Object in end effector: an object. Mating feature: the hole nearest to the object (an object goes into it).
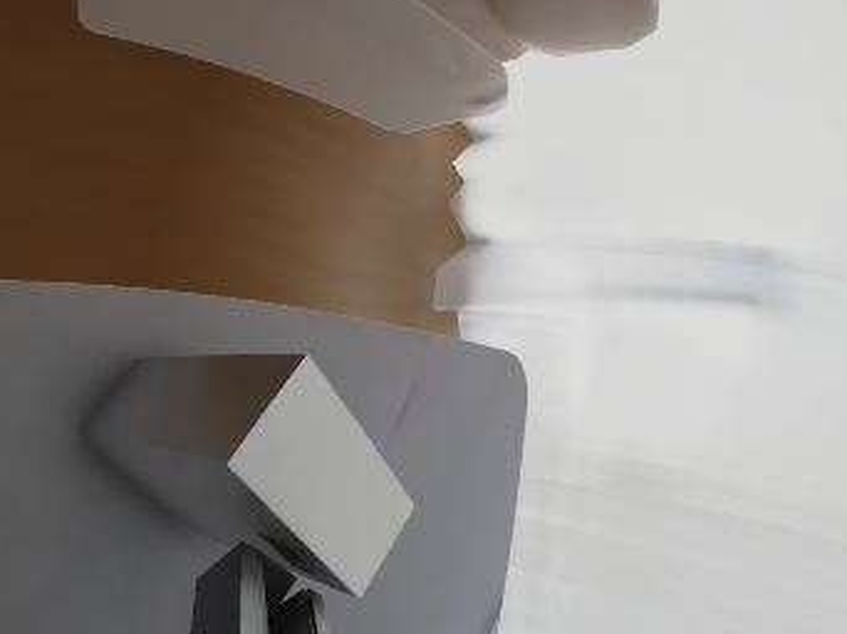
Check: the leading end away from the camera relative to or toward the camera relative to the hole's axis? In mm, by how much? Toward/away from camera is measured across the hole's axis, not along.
Hard to tell from this view: somewhere between 5.0 mm toward and 8.0 mm away. I'd look again from closer, or from another side.
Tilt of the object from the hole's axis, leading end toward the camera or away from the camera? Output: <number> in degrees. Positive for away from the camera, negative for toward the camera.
-9
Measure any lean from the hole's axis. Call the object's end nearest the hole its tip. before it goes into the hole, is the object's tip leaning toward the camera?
yes
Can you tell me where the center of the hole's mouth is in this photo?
(289, 555)
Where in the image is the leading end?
(275, 562)
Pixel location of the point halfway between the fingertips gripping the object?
(260, 590)
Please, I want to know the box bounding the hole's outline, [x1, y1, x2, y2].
[257, 532, 316, 574]
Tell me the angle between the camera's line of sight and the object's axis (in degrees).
89°
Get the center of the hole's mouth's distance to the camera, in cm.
14.7 cm
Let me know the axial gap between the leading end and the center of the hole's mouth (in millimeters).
3.7 mm
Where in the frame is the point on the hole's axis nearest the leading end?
(281, 567)
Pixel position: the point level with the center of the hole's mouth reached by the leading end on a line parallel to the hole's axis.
(283, 549)
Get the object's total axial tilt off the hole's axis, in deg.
9°
